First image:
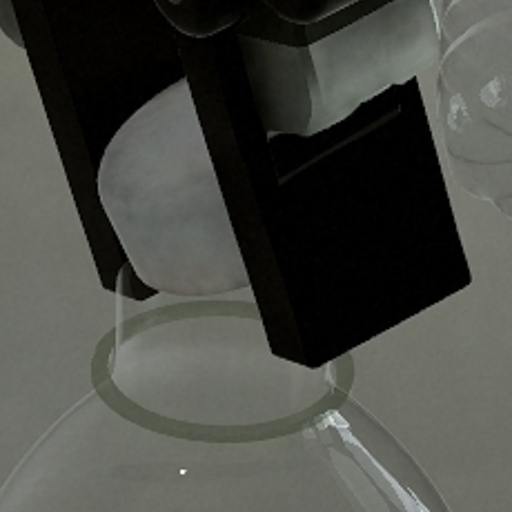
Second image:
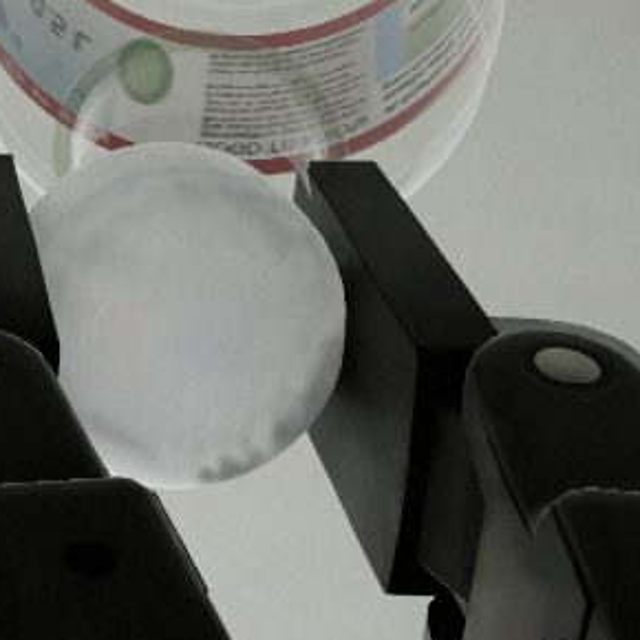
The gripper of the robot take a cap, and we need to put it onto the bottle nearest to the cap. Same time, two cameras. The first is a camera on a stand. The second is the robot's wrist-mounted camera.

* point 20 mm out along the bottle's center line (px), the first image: (228, 114)

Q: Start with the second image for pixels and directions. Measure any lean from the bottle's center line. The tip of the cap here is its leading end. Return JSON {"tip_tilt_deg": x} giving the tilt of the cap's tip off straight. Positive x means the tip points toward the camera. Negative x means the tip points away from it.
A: {"tip_tilt_deg": -23}
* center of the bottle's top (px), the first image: (224, 283)
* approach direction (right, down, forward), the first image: [0.00, 0.89, 0.46]
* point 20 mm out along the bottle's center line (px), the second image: (164, 353)
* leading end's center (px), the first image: (259, 212)
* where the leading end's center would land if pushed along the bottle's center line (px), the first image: (257, 280)
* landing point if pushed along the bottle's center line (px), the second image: (169, 247)
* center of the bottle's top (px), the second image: (186, 219)
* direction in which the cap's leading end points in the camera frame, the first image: [0.43, 0.80, 0.42]
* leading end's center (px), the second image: (160, 298)

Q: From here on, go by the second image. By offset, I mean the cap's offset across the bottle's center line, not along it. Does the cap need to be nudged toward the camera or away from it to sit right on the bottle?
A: Toward it

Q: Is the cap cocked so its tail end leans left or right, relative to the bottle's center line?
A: right

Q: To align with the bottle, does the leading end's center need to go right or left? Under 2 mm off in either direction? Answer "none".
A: none

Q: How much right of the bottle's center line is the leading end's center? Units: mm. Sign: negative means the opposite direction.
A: -1.1

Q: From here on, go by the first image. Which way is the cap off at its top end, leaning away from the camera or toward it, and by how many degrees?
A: Toward the camera, 2°

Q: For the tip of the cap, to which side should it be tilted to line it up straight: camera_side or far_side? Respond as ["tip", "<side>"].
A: ["tip", "camera_side"]
